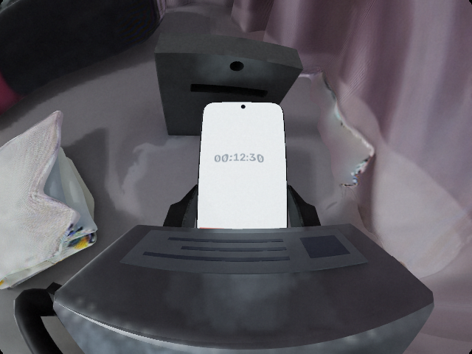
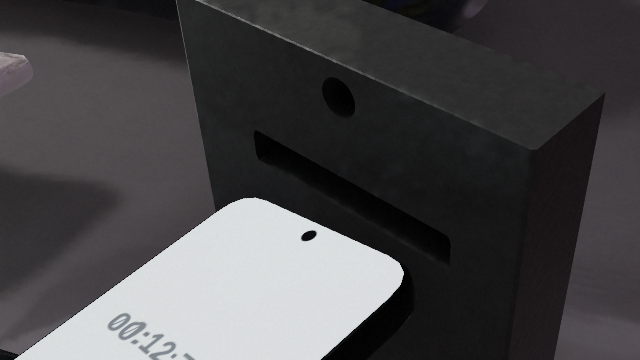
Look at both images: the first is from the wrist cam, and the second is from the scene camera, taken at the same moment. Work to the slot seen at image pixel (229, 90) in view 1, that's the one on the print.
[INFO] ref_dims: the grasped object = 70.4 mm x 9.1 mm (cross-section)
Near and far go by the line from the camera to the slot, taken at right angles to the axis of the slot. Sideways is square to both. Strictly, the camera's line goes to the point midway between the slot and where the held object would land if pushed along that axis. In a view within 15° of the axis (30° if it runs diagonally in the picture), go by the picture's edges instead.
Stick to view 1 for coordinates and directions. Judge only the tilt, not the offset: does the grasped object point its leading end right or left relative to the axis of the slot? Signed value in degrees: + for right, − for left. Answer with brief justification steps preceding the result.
Leading end at (243, 103)
50 mm back along its center line: (242, 157)
If it were straight, that would be at (247, 155)
The difference has a component of 4.2 px left
At about 1.26 px/mm, that's 4.2 / 1.26 = 3.3 mm
Its rear end leans asin(3.3 / 50) = 4° that way, so its leading end points right
Final answer: 4
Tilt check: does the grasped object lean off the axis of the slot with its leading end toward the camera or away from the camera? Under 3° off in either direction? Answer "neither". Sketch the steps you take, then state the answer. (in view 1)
If it were straight, the grasped object would be seen about 54° from end-on
It's seen about 59° from end-on
Its rear end leans 59 - 54 = 5° away from the camera, so its leading end points toward the camera
Final answer: toward
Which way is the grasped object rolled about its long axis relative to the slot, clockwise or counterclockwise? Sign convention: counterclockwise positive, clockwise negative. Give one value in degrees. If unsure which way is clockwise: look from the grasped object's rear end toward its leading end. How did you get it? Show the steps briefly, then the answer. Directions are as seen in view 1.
Across its leading end, its midline runs from (209, 103) to (276, 104)
Matched to the slot, that would run from (209, 99) to (274, 108)
So it's rolled about 14° counterclockwise
Final answer: 14
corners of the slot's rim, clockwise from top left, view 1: (190, 83), (268, 90), (264, 97), (190, 91)
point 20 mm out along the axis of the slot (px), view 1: (230, 107)
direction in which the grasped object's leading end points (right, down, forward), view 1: [0.02, -0.98, 0.18]
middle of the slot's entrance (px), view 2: (343, 193)
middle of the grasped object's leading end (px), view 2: (331, 236)
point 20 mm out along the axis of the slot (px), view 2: (291, 231)
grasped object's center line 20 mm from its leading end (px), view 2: (273, 283)
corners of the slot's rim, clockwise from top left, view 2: (252, 128), (451, 237), (449, 270), (256, 158)
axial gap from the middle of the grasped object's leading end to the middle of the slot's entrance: 16.4 mm
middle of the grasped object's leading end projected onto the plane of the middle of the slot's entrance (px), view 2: (373, 204)
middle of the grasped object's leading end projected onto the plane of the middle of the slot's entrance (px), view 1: (242, 89)
